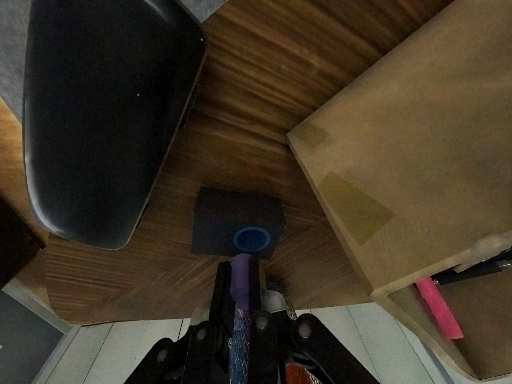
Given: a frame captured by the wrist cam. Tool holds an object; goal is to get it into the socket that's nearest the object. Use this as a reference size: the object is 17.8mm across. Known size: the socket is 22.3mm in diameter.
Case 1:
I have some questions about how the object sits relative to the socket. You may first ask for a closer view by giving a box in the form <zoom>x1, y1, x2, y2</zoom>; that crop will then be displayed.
<zoom>200, 220, 330, 350</zoom>
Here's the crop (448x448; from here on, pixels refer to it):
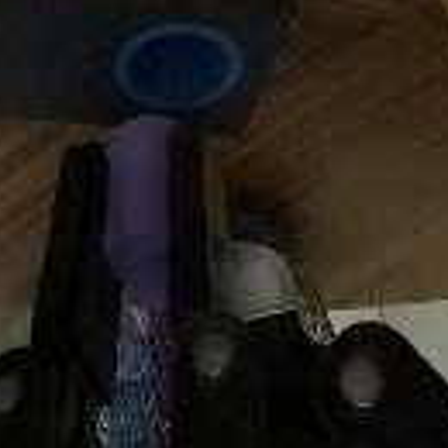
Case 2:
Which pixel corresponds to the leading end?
(151, 139)
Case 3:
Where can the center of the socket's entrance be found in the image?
(178, 68)
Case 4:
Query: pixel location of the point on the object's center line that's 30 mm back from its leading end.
(150, 281)
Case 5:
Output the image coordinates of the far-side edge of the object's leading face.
(152, 163)
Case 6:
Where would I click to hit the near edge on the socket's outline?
(177, 32)
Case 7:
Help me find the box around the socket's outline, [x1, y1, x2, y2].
[126, 32, 229, 101]
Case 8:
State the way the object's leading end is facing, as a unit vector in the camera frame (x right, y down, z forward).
[-0.04, -0.54, 0.84]
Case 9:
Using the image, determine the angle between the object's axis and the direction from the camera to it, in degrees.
52°
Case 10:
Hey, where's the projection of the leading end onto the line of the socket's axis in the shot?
(180, 101)
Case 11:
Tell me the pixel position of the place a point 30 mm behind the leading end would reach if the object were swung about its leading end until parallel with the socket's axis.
(154, 284)
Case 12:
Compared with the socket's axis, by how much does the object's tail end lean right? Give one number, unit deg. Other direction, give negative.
-1
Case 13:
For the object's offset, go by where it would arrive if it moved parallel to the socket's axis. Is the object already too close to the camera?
No
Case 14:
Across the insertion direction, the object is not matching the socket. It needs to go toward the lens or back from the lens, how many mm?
Toward the lens, 11.9 mm.
